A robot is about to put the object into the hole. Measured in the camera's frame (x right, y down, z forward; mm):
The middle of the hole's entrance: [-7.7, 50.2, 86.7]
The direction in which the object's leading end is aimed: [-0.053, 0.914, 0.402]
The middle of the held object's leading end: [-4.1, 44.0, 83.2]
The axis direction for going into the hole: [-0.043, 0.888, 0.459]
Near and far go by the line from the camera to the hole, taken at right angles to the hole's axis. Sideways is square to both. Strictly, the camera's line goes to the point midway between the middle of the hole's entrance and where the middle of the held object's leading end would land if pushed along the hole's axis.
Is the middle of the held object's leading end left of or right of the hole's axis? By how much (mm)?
right, 3.3 mm

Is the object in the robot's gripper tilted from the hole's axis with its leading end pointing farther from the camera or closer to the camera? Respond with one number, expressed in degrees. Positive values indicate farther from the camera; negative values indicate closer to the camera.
-4

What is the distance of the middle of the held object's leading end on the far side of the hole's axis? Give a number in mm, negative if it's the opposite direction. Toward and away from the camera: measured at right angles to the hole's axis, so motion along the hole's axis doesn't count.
-0.4

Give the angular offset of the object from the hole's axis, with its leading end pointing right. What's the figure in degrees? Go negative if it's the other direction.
-1
